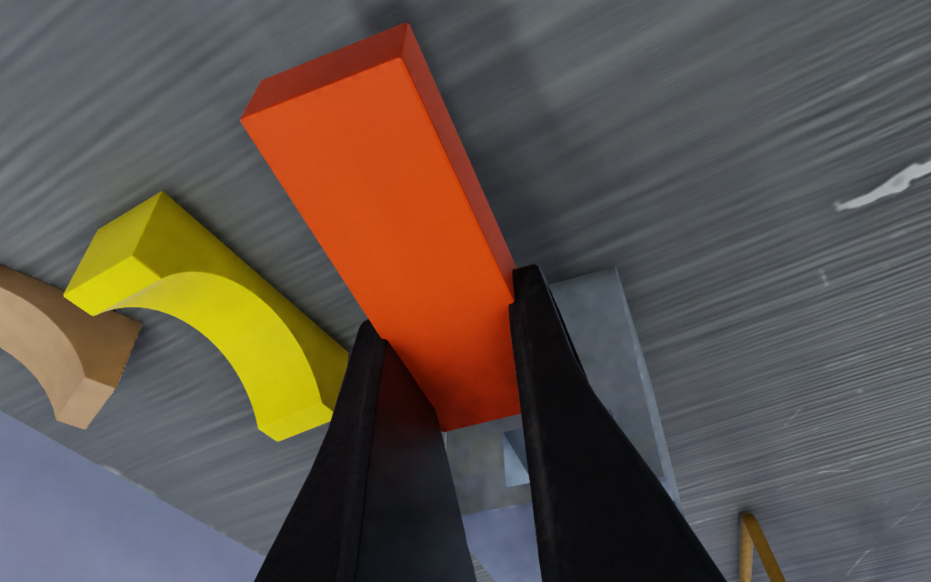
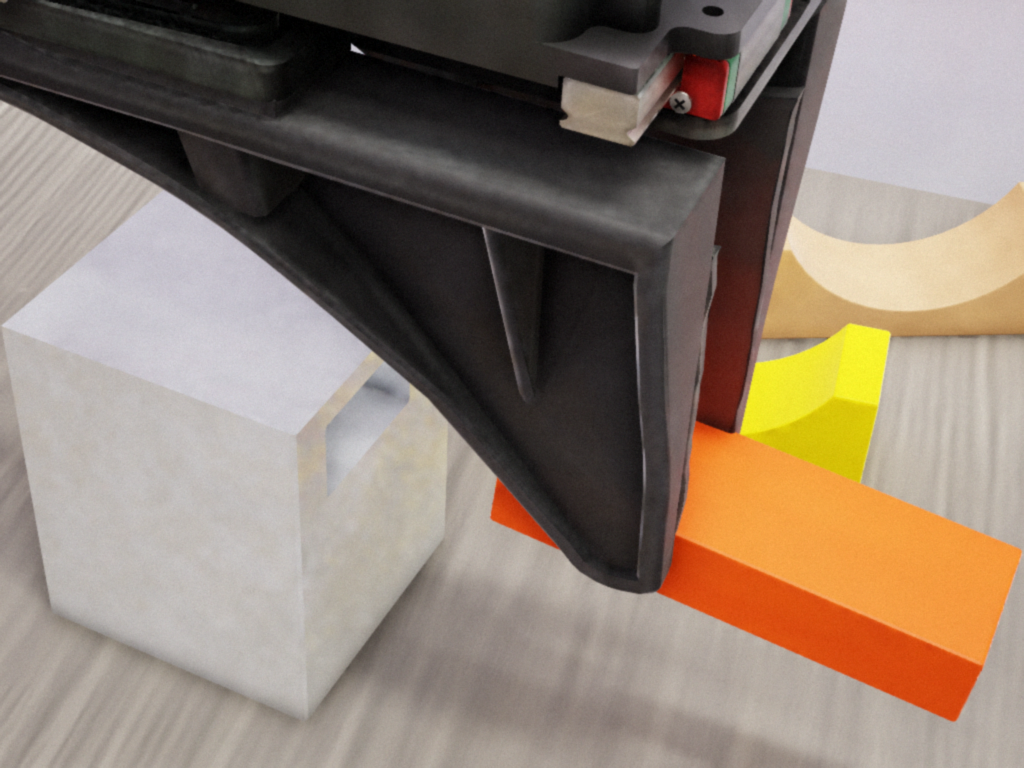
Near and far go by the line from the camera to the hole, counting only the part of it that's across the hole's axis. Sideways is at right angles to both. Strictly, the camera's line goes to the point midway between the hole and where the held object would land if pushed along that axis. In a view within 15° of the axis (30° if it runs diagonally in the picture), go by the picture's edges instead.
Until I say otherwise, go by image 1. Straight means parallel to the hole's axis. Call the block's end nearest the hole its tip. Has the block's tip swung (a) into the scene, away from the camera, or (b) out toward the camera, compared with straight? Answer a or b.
b
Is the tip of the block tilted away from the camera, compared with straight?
No
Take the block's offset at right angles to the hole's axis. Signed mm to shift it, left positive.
-6.0 mm
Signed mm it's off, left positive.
6.0 mm
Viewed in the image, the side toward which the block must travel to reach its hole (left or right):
Right
